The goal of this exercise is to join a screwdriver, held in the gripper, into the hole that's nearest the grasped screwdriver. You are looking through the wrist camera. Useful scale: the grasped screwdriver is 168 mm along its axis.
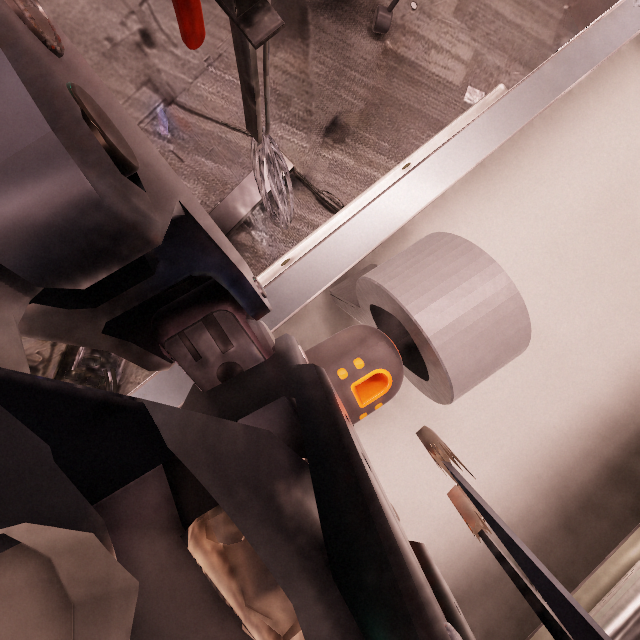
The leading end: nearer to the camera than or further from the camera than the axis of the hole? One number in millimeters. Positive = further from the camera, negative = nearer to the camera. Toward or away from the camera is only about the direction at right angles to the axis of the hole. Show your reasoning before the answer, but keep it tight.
Leading end at (392, 346), hole at (397, 341)
Gap along the axis ≈ 3.8 mm
Pushed straight in, it lands at (400, 341)
Its miss has a component of 2.1 px nearer to the camera
Scale that way ≈ 0.68 px/mm
Offset = 2.1 / 0.68 = 3.1 mm
So: -3.1
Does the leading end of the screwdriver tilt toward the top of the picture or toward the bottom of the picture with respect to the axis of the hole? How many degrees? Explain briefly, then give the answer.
Leading end at (392, 346)
20 mm back along its center line: (350, 373)
If it were straight, that would be at (349, 375)
The difference has a component of 1.0 px toward the top of the picture
At about 2.67 px/mm, that's 1.0 / 2.67 = 0.4 mm
Its rear end leans asin(0.4 / 20) = 1° that way, so its leading end points toward the bottom of the picture
So: down, 1°
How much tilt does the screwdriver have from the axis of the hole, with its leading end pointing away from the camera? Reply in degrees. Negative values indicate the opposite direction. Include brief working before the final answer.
If it were straight, the screwdriver would be seen about 76° from end-on
It's seen about 69° from end-on
Its rear end leans 76 - 69 = 7° nearer to the camera, so its leading end points further from the camera
So: +7
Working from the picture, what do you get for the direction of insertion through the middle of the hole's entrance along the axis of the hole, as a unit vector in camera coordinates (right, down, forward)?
[0.84, -0.54, 0.10]
